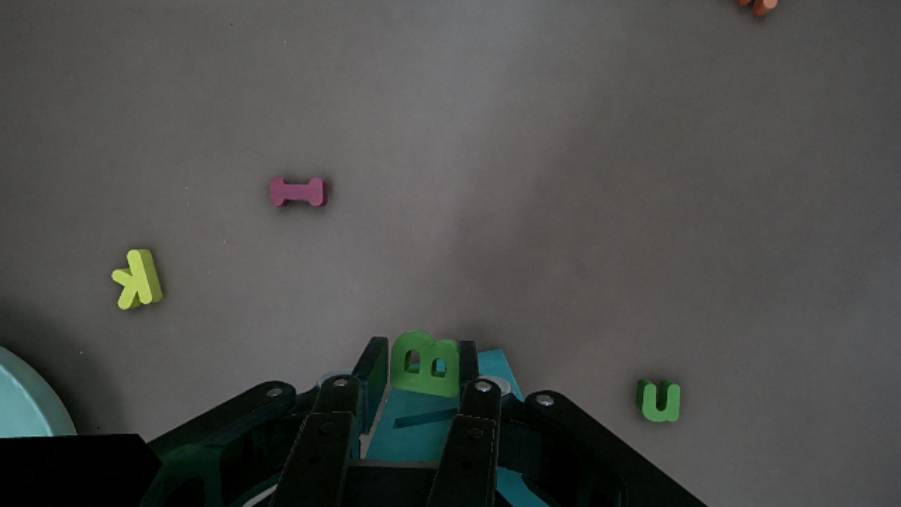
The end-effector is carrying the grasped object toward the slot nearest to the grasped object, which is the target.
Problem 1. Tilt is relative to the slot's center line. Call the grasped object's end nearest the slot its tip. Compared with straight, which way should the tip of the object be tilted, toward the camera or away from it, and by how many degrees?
Away from the camera, 3°
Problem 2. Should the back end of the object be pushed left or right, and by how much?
Left, 15°
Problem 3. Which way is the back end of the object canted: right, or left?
It's canted right.
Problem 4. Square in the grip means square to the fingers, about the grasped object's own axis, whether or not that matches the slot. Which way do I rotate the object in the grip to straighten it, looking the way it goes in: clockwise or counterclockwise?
counterclockwise
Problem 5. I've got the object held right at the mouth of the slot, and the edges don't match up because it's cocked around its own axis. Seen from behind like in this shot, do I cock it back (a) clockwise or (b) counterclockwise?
b
